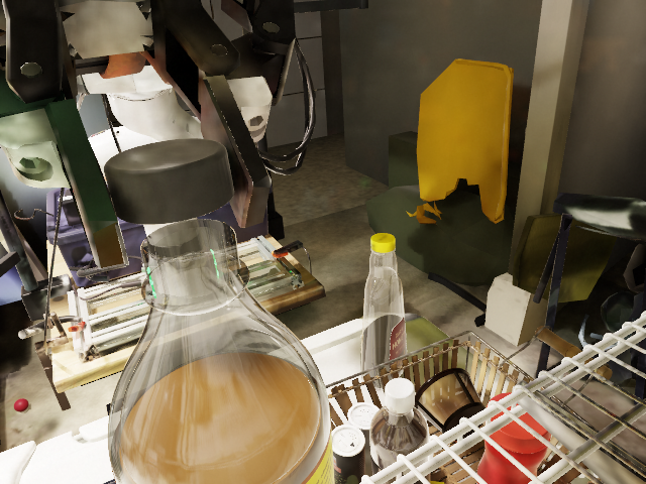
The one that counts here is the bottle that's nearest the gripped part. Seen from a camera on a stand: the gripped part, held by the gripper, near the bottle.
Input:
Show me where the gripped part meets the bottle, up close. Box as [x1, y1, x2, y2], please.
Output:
[80, 130, 260, 310]
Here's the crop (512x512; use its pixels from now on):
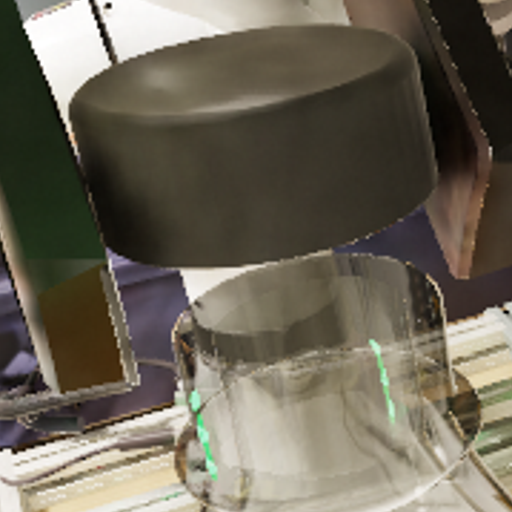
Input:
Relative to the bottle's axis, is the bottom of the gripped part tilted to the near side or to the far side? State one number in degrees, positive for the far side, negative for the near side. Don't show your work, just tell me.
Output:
0
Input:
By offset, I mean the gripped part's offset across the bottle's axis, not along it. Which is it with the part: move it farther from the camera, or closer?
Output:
Move it closer to the camera, 3.0 mm.
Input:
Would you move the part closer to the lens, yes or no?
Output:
Yes
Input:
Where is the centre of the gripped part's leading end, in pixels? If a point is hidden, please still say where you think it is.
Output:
(274, 201)
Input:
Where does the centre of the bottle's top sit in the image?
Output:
(305, 303)
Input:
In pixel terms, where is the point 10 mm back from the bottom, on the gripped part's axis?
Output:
(250, 96)
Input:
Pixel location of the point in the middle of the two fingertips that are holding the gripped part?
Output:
(310, 280)
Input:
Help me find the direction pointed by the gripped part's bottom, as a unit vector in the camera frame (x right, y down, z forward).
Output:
[0.08, 0.89, 0.45]
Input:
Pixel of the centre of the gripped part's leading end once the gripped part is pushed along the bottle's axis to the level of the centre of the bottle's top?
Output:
(294, 291)
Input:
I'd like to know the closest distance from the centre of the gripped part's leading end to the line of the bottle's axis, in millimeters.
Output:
3.1
